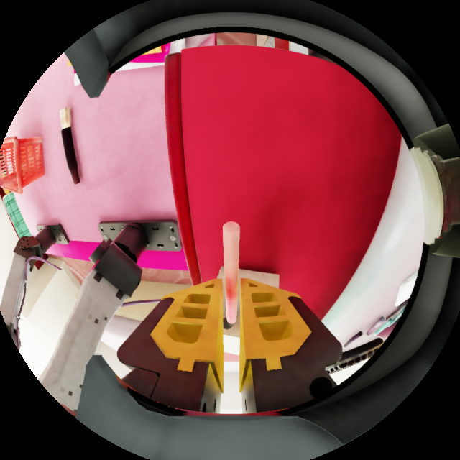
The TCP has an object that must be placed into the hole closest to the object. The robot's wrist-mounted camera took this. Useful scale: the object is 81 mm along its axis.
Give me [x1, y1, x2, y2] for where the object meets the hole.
[190, 260, 290, 360]
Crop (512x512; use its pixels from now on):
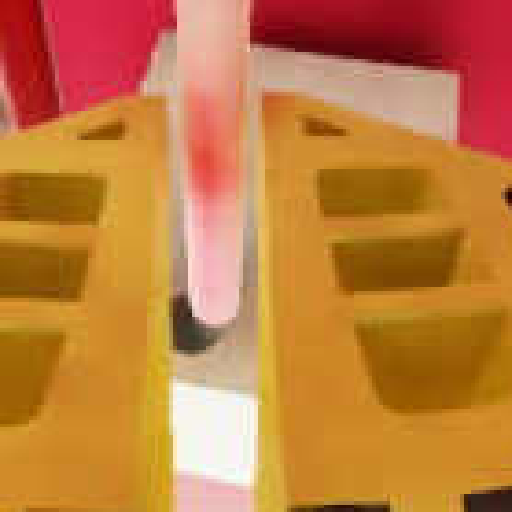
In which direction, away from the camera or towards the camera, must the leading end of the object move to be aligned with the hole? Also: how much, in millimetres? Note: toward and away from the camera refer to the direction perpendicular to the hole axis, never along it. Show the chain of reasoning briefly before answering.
Leading end at (214, 304), hole at (189, 323)
Gap along the axis ≈ 5.7 mm
Pushed straight in, it lands at (214, 319)
Its miss has a component of 3.7 px away from the camera
Scale that way ≈ 5.79 px/mm
Offset = 3.7 / 5.79 = 0.6 mm
Answer: towards, 0.6 mm
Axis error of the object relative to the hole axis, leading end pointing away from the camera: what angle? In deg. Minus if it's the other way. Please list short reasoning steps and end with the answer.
Leading end at (214, 304)
50 mm back along its center line: (213, 85)
If it were straight, that would be at (215, 93)
The difference has a component of 8.2 px away from the camera
At about 7.51 px/mm, that's 8.2 / 7.51 = 1.1 mm
Its rear end leans asin(1.1 / 50) = 1° that way, so its leading end points towards the camera
Answer: -1
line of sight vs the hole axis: 24°
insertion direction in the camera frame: [0.01, 0.83, 0.56]
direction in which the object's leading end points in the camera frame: [0.01, 0.84, 0.54]
